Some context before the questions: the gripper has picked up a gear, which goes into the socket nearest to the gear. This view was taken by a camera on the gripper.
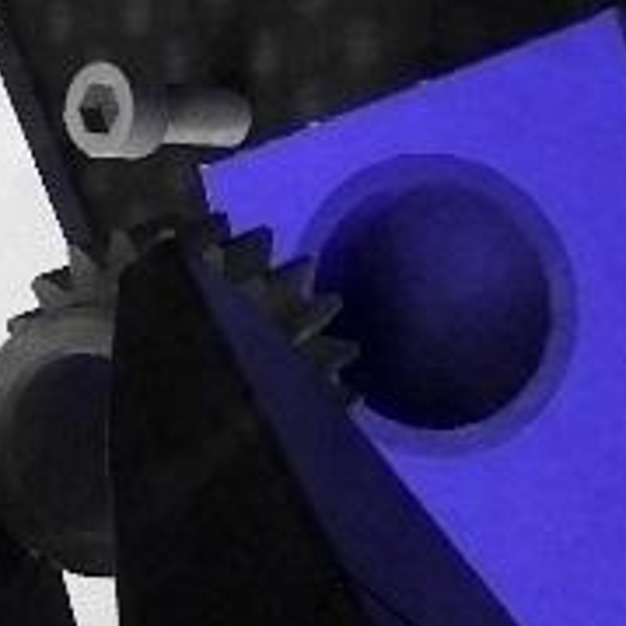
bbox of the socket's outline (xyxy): [312, 179, 551, 429]
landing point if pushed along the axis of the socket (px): (430, 318)
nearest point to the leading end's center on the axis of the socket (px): (202, 349)
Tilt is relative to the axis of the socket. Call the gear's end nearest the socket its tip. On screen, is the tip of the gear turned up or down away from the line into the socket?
up
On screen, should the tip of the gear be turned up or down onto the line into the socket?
down
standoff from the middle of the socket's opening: 57.1 mm
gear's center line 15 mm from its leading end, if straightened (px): (108, 394)
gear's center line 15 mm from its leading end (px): (123, 422)
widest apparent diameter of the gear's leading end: 329 px
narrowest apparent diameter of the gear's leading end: 295 px
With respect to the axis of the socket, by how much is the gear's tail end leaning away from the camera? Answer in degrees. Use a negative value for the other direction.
-2.3
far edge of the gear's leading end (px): (65, 402)
